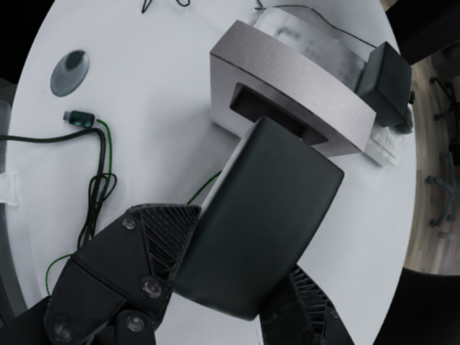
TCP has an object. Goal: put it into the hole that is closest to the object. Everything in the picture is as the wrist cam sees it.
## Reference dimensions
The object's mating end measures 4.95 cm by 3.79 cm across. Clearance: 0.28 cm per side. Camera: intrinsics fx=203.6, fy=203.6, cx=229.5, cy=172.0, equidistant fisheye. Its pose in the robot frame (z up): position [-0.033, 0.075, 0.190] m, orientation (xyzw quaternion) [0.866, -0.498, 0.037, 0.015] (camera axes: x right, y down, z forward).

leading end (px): [293, 146]
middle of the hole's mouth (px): [273, 121]
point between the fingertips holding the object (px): [230, 244]
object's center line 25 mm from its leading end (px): [270, 189]
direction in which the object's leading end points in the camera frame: [0.50, -0.86, 0.04]
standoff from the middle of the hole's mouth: 10 mm
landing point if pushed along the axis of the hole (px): [301, 130]
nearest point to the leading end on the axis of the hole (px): [265, 135]
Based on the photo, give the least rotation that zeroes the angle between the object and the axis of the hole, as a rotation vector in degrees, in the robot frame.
[0, 1, 0]
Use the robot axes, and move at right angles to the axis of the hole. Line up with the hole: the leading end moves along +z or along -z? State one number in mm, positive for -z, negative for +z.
11
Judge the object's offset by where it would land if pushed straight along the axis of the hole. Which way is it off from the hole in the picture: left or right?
Right
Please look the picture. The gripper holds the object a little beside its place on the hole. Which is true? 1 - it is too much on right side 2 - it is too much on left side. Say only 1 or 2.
1
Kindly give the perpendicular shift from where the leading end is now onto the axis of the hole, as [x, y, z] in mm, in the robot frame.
[0.0, 14.5, -10.8]
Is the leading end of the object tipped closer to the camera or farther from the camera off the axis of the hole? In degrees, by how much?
1 degree closer
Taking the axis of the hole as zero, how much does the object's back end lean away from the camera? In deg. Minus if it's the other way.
1
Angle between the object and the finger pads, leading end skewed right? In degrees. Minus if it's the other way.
0
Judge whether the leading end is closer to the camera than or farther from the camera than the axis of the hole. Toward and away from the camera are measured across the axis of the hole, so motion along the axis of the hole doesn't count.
closer
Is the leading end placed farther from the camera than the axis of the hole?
no
